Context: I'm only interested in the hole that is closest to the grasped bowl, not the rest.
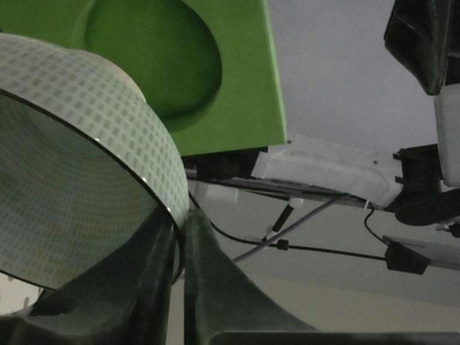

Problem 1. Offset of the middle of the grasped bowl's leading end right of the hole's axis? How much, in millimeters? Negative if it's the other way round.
-3.9
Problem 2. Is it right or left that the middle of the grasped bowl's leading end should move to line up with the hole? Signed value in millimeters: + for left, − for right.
-3.9
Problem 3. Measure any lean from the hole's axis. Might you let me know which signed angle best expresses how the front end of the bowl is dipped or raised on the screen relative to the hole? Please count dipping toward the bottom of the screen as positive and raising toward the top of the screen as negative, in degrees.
-13°
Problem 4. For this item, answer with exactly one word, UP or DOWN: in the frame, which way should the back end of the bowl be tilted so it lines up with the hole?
UP
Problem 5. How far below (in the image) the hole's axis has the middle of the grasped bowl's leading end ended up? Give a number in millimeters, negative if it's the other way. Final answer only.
-10.4
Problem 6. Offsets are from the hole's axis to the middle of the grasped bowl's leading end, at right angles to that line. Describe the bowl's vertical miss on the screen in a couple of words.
Too far up
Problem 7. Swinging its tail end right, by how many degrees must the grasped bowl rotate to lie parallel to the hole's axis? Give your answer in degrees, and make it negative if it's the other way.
7
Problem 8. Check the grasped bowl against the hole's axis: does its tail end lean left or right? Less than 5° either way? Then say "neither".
left
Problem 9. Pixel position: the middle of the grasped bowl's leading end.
(93, 99)
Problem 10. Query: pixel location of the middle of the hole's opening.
(145, 67)
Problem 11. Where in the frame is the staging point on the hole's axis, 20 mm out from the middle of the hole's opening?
(134, 83)
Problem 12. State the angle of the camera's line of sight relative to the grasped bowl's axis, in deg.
49°
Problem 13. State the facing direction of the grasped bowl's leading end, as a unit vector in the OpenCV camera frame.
[0.23, -0.73, 0.64]
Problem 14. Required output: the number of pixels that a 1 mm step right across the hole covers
1.8
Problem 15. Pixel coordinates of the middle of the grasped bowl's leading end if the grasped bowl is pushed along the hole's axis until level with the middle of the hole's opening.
(136, 48)
